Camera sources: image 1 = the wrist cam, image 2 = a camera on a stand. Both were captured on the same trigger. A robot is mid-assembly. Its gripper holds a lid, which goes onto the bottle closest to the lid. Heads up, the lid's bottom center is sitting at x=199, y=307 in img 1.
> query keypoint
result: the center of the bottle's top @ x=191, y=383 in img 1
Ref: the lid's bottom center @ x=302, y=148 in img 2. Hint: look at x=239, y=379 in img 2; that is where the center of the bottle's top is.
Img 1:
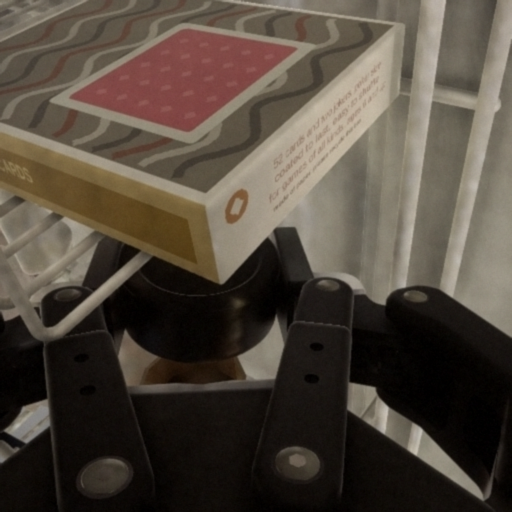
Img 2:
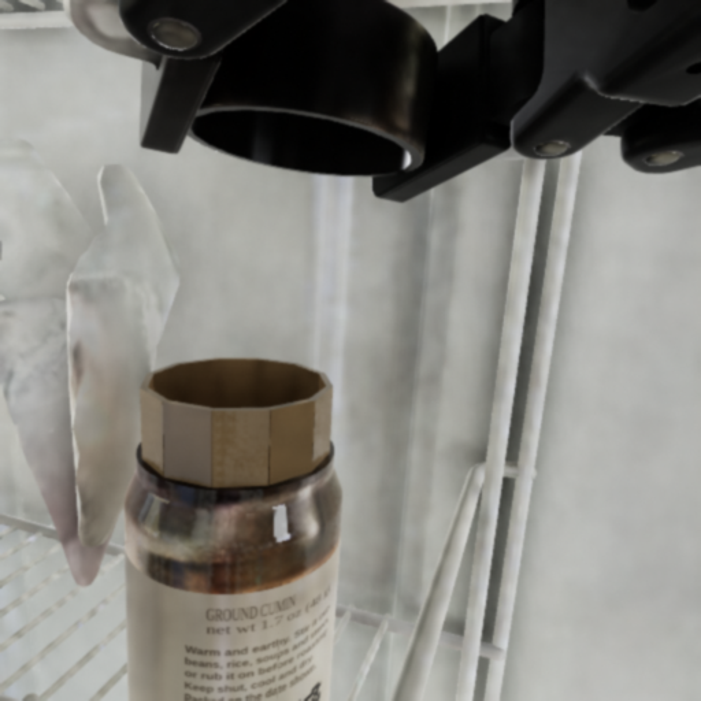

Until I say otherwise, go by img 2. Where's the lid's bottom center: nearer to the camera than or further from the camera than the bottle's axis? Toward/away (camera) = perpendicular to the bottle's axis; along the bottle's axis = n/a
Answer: nearer
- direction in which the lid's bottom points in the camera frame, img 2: [-0.13, 0.99, 0.09]

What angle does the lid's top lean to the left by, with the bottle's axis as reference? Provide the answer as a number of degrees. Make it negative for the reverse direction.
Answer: -5

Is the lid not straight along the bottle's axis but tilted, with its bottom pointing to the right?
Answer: no
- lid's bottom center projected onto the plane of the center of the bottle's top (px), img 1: x=218, y=397
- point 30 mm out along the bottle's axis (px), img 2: x=241, y=231

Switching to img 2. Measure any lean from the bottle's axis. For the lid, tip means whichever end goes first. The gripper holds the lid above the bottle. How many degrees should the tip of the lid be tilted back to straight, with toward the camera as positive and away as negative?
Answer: -8°
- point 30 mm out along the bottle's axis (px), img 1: x=177, y=328
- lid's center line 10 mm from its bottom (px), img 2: x=309, y=92
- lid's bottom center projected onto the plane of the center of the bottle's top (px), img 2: x=293, y=386

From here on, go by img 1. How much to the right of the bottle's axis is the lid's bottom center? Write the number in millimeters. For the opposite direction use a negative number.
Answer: 8.0
